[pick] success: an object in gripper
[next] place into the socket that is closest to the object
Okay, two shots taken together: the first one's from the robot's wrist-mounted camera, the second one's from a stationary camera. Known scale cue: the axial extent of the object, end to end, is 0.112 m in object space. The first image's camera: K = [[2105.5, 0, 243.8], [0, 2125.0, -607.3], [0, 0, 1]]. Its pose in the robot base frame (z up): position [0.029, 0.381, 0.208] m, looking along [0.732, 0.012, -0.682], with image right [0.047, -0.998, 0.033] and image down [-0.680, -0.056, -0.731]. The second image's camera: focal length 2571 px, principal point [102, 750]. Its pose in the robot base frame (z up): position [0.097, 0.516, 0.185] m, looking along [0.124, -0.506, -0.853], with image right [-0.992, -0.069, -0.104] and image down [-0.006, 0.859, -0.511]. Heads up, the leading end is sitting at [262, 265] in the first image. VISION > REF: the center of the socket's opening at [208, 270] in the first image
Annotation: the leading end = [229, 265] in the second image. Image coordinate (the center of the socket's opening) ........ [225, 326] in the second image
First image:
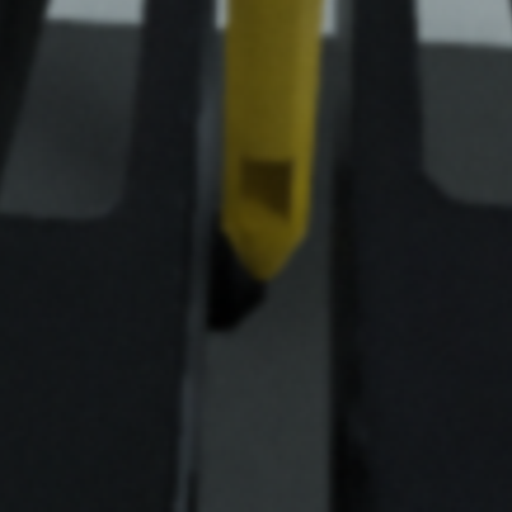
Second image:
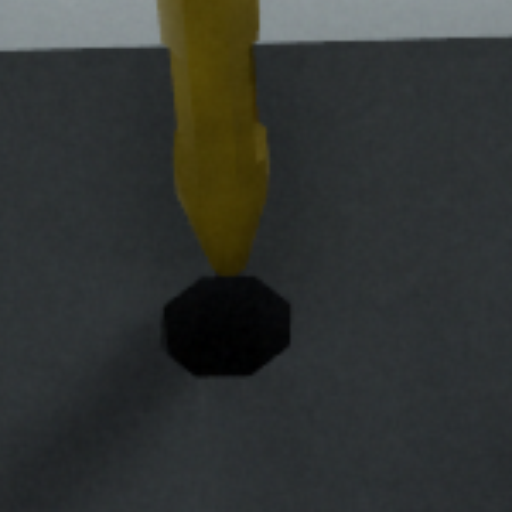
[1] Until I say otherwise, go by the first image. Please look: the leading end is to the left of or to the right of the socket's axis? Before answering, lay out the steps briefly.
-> Leading end at [262, 265], socket at [208, 270]
Gap along the axis ≈ 1.9 mm
Pushed straight in, it lands at [261, 275]
Its miss has a component of 53.4 px right
Scale that way ≈ 11.36 px/mm
Offset = 53.4 / 11.36 = 4.7 mm
Answer: right
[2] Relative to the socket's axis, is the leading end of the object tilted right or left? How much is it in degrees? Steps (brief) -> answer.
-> Leading end at [262, 265]
30 mm back along its center line: [270, 93]
If it were straight, that would be at [277, 90]
The difference has a component of 6.9 px left
At about 12.89 px/mm, that's 6.9 / 12.89 = 0.5 mm
Its top leans asin(0.5 / 30) = 1° that way, so its leading end points right
Answer: 1° right
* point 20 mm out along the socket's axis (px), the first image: [214, 159]
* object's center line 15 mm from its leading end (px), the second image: [219, 134]
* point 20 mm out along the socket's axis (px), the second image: [208, 149]
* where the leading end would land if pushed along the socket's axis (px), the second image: [230, 281]
